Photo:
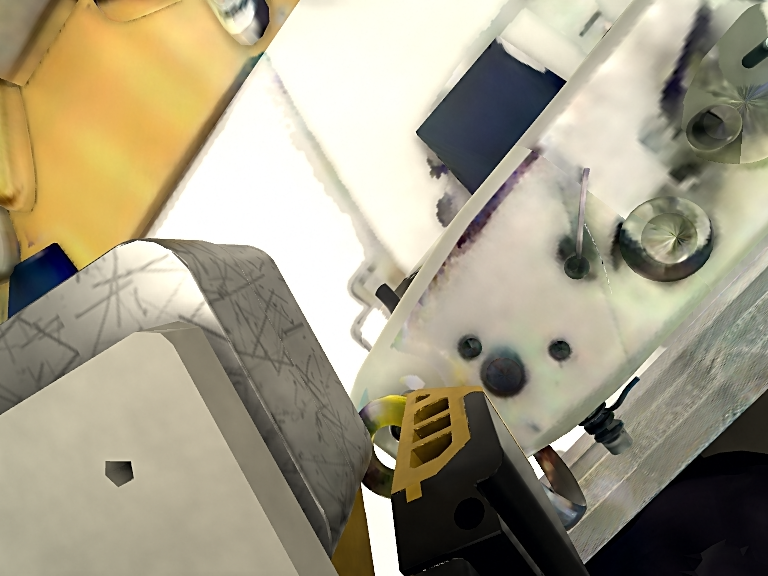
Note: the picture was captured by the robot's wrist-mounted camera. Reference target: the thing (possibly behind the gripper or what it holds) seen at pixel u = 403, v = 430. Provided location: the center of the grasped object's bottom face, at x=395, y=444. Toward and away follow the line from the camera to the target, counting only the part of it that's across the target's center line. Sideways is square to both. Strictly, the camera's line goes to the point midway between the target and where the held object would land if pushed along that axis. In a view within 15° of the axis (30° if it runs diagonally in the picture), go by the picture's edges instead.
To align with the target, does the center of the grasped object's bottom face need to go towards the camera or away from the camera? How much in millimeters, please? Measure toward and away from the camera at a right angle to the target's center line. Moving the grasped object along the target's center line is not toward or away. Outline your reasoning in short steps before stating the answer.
Leading end at x=395, y=444, target at x=403, y=430
Gap along the axis ≈ 9.0 mm
Pushed straight on, it lands at x=399, y=436
Its miss has a component of 6.3 px away from the camera
Scale that way ≈ 2.47 px/mm
Offset = 6.3 / 2.47 = 2.6 mm
Answer: towards, 2.6 mm
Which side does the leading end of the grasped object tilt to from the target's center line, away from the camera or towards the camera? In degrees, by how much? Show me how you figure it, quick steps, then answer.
If it were straight, the grasped object would be seen about 24° from end-on
It's seen about 24° from end-on
Its back end leans 24 - 24 = 0°
Answer: 0°
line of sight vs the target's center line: 22°
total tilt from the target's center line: 0°
